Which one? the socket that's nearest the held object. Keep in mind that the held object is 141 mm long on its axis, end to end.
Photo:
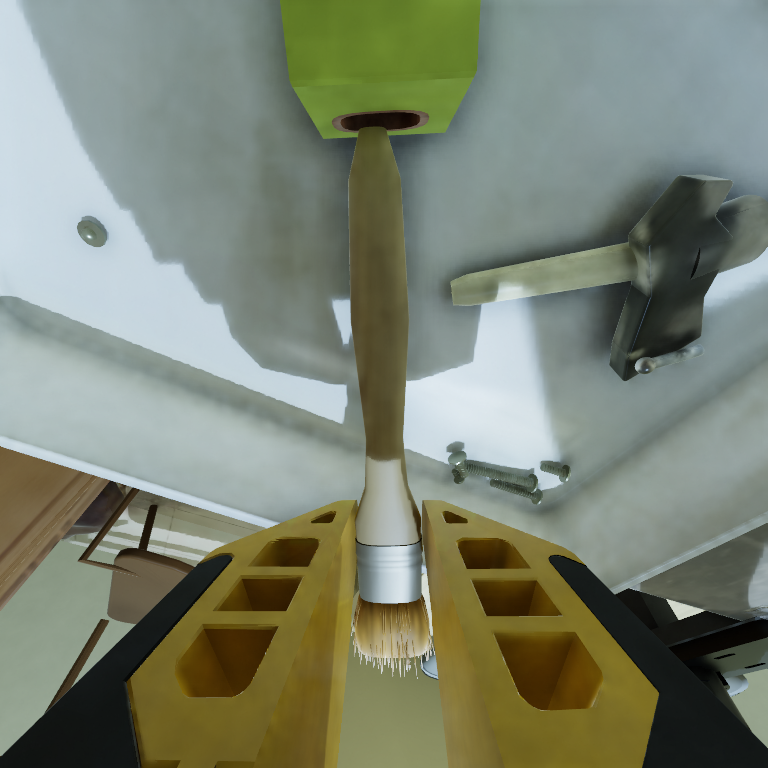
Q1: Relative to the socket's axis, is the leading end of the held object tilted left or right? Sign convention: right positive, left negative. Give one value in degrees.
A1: 0
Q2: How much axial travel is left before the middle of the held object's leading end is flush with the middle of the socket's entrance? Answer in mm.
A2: 2.0 mm
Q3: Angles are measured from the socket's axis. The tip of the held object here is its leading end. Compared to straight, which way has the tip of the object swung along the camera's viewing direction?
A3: Away from the camera
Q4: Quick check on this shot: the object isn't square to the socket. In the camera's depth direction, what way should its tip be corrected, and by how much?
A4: Toward the camera, 4°
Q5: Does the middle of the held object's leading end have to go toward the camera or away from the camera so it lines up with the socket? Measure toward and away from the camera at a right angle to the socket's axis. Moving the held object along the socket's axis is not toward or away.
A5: Away
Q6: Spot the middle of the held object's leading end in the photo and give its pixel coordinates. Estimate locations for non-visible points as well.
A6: (372, 131)
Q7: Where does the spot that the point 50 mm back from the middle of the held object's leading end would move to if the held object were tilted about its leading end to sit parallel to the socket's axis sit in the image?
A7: (383, 384)
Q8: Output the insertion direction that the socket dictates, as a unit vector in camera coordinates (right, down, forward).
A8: [-0.04, -0.92, -0.39]
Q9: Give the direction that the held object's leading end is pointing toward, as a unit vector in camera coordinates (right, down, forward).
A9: [-0.04, -0.95, -0.32]
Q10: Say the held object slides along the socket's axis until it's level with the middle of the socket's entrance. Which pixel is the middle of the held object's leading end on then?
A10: (372, 117)
